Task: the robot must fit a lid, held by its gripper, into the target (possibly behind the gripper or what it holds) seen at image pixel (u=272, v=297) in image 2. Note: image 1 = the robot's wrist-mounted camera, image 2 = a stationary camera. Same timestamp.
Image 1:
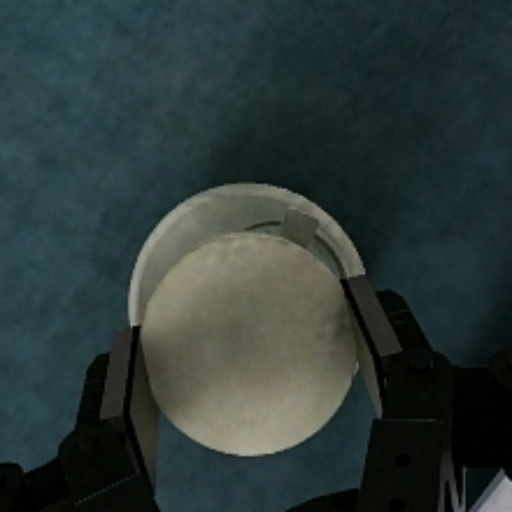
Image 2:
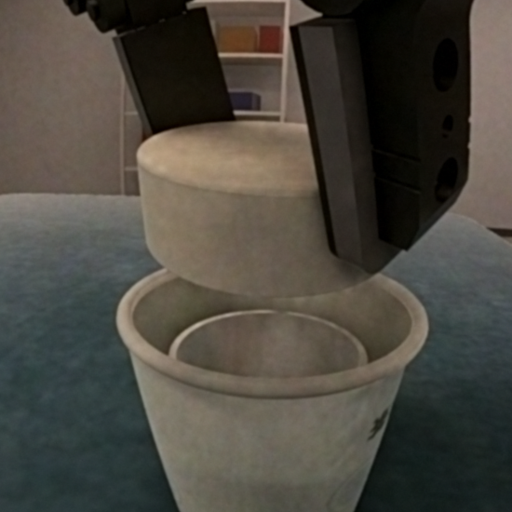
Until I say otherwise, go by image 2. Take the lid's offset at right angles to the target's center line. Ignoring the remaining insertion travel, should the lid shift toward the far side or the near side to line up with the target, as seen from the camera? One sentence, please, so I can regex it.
It should shift toward the far side.
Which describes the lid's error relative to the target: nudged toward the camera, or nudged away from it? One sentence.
It's nudged toward the camera.
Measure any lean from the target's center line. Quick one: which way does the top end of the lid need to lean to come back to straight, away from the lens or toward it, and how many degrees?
Away from the lens, 10°
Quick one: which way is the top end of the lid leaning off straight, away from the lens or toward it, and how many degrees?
Toward the lens, 10°
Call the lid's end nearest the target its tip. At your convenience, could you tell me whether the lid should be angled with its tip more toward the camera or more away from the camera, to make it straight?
Toward
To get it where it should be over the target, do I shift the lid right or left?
right
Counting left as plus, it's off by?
1 mm
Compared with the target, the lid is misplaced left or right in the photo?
Left
